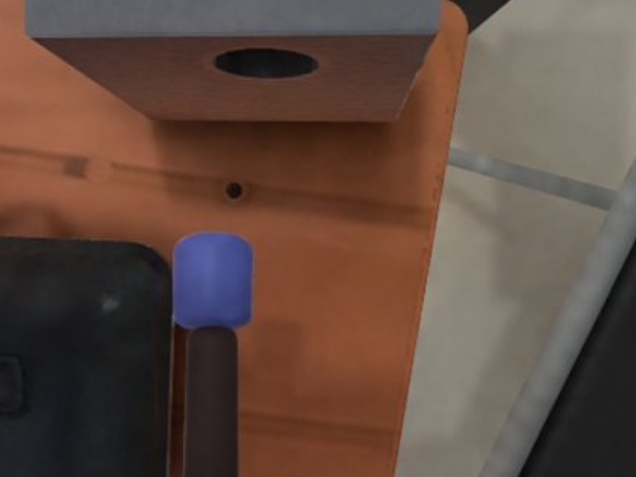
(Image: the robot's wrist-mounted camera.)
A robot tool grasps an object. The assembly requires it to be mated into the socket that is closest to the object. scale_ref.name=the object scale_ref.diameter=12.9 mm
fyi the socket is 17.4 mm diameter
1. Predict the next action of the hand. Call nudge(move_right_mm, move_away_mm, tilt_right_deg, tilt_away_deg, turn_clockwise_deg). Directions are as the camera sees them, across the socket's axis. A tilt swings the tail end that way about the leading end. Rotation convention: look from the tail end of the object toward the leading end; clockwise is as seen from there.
nudge(7.5, 4.5, -2, 16, 0)
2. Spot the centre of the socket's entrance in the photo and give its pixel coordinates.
(265, 64)
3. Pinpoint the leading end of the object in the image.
(213, 238)
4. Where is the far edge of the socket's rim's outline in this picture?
(263, 78)
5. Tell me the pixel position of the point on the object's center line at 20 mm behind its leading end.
(212, 361)
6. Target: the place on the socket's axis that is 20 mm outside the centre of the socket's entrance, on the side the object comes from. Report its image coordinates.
(261, 187)
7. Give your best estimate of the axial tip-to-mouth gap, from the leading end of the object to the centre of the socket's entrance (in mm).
29
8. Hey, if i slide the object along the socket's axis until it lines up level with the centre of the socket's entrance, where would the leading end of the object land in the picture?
(219, 54)
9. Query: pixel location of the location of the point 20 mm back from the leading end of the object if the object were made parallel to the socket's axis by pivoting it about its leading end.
(210, 360)
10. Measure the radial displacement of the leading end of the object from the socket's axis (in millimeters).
9
